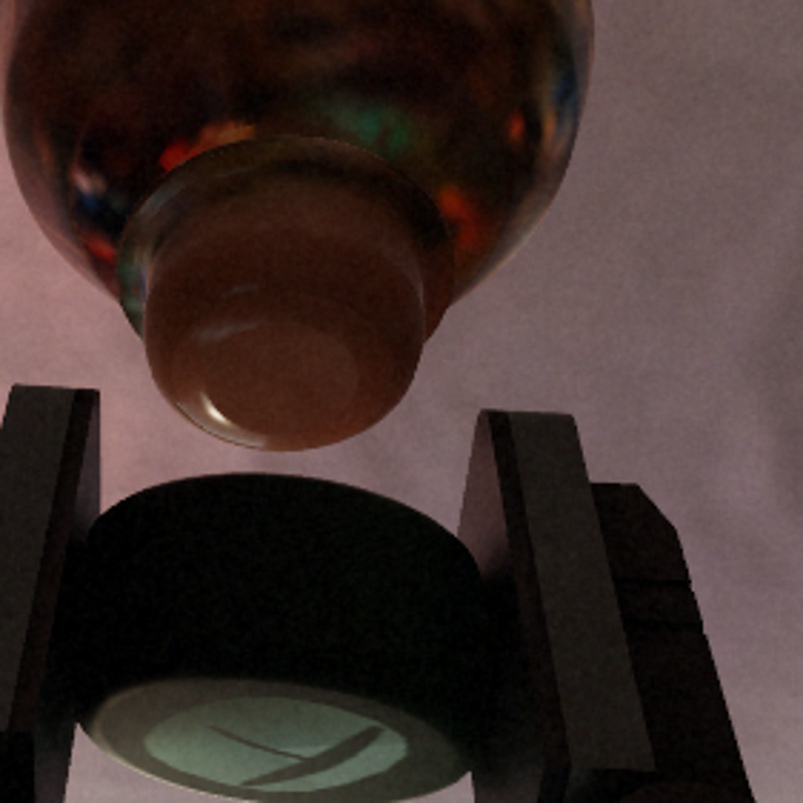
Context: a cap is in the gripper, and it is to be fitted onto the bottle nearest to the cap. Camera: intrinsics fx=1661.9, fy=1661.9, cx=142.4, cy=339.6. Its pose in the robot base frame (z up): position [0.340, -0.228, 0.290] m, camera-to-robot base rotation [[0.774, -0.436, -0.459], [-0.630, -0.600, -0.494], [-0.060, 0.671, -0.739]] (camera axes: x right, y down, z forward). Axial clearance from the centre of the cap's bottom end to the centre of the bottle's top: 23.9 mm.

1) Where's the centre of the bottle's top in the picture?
(283, 381)
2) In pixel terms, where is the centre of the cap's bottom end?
(280, 554)
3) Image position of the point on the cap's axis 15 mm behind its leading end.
(272, 740)
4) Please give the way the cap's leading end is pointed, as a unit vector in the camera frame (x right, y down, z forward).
[0.09, -0.84, 0.54]
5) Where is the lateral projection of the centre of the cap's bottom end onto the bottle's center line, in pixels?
(283, 588)
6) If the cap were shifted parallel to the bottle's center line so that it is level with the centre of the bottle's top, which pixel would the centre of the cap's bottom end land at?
(280, 348)
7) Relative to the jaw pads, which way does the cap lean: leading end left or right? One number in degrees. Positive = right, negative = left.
+1
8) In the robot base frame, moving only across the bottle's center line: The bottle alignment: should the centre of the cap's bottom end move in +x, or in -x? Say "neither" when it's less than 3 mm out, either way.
neither
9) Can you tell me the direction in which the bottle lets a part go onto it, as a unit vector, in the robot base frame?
[0.00, 0.00, -1.00]
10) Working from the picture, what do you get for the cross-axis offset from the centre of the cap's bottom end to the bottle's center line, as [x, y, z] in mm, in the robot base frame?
[-2.2, -3.5, 0.0]
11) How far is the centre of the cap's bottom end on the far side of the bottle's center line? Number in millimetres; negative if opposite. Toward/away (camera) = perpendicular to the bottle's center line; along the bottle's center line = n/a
-4.1
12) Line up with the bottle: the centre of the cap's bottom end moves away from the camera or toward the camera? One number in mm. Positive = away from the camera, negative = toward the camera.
+4.1
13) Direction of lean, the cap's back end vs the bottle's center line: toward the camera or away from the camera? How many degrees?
away, 15°
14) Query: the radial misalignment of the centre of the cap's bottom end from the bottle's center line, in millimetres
4.1 mm
